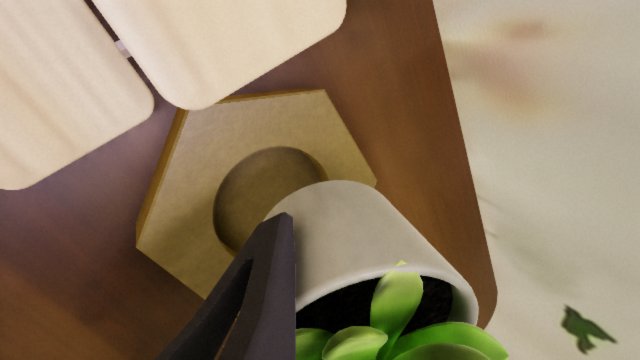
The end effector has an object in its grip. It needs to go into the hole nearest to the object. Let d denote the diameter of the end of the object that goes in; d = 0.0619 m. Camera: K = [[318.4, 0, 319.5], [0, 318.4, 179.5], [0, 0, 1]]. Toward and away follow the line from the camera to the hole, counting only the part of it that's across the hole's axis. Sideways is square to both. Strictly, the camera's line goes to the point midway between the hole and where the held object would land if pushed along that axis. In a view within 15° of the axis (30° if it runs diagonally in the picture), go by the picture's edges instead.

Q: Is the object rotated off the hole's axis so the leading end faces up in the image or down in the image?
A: Up
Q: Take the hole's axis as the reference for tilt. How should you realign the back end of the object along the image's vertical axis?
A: Tilt it up
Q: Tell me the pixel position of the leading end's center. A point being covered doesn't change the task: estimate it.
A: [327, 238]
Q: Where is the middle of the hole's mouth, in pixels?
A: [277, 208]
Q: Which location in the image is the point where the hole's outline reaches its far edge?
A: [315, 240]
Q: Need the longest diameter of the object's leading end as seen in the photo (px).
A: 140
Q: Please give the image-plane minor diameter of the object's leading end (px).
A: 103
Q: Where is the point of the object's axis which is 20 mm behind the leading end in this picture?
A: [339, 274]
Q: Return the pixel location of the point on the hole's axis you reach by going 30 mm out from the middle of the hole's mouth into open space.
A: [302, 230]
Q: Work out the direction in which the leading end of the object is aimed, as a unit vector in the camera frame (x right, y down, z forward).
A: [-0.22, -0.51, 0.83]
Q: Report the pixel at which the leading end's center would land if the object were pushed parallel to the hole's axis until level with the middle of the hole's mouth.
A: [286, 204]
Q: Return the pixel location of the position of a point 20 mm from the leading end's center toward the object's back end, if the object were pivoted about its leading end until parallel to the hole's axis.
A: [354, 260]
